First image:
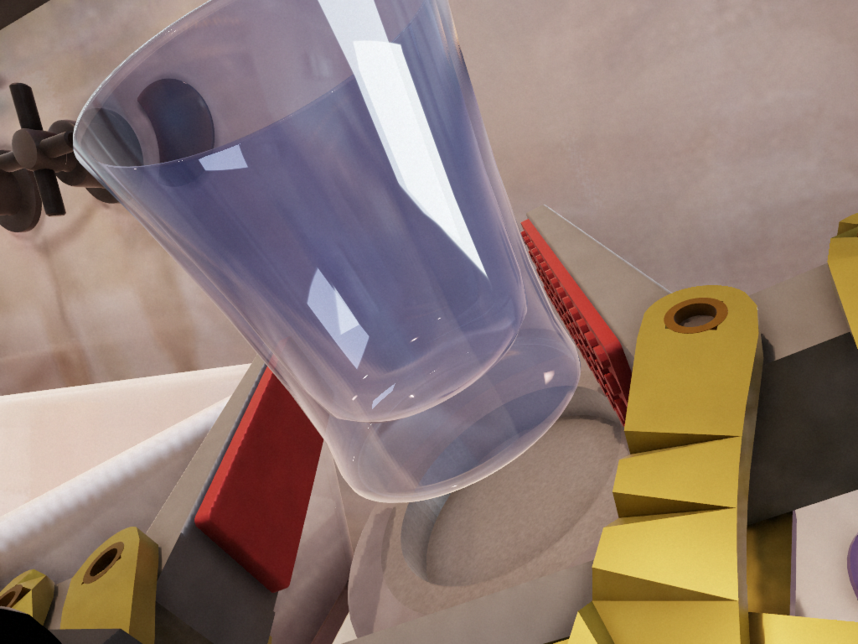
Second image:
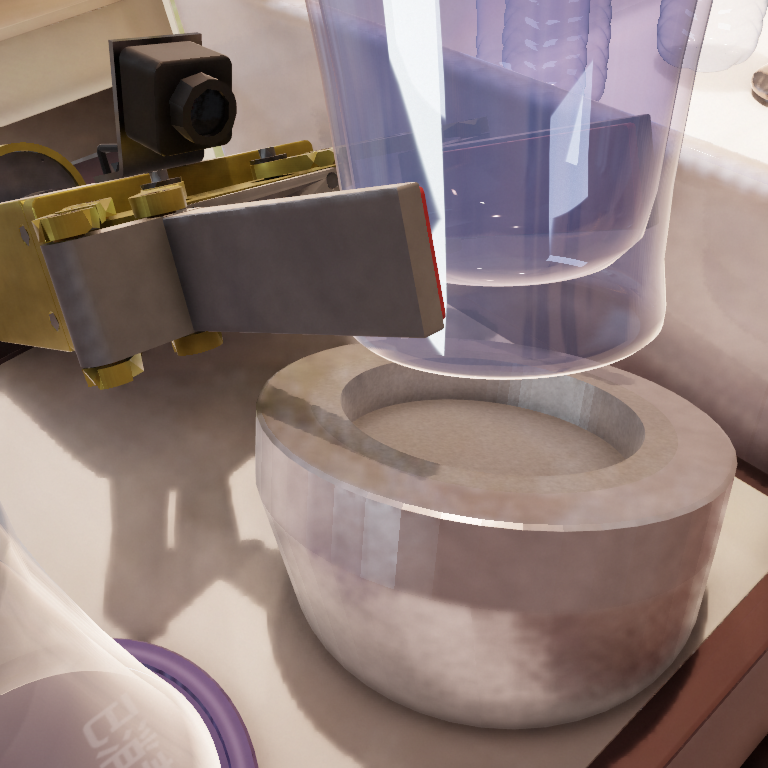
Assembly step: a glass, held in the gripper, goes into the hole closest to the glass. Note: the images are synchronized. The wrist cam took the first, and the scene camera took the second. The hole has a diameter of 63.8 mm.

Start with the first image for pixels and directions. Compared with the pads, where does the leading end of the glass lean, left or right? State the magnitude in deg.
right, 0.7 deg
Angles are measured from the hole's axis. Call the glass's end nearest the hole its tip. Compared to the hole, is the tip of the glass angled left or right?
Left.
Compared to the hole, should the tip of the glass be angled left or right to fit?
Right.
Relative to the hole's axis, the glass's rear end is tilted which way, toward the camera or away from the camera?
toward
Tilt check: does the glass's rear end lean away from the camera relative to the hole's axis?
no
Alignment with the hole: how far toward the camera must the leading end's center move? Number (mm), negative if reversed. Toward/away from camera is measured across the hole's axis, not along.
0.3
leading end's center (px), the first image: (459, 410)
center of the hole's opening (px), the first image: (501, 469)
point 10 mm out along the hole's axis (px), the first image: (479, 441)
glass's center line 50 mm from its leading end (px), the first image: (356, 228)
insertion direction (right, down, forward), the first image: [0.59, 0.78, 0.21]
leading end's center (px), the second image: (501, 318)
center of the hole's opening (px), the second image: (490, 406)
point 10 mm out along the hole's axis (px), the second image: (495, 362)
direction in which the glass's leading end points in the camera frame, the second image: [0.06, 0.90, 0.43]
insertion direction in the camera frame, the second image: [-0.07, 0.93, 0.35]
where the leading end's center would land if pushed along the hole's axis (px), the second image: (490, 407)
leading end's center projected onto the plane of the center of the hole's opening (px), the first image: (503, 467)
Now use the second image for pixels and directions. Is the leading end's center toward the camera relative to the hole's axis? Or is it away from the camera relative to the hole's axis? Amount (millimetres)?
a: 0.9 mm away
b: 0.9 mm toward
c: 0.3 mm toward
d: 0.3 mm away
b
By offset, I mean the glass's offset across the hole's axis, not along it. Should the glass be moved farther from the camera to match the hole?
Yes
